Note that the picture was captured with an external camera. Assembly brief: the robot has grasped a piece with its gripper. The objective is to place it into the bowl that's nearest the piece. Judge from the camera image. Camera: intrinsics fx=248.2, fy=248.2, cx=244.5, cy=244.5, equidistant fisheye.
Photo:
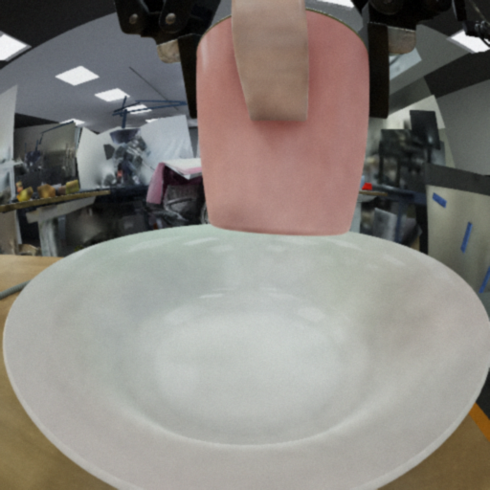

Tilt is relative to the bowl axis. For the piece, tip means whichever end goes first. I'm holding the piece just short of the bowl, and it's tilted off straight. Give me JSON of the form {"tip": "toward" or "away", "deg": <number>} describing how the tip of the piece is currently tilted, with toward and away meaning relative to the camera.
{"tip": "toward", "deg": 5}
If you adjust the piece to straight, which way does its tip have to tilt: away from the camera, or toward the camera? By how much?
Away from the camera, 5 degrees
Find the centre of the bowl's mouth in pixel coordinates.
(247, 257)
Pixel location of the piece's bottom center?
(279, 227)
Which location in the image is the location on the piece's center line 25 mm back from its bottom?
(282, 158)
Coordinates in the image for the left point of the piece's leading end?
(210, 224)
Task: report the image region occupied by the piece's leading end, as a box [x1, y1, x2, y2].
[209, 222, 348, 237]
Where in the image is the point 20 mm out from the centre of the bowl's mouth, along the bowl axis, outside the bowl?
(247, 202)
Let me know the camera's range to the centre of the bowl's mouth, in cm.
9.0 cm
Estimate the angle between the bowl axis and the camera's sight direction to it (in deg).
73 degrees
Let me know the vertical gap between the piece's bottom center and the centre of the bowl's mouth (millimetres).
11 mm
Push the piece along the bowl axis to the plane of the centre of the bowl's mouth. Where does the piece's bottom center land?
(278, 257)
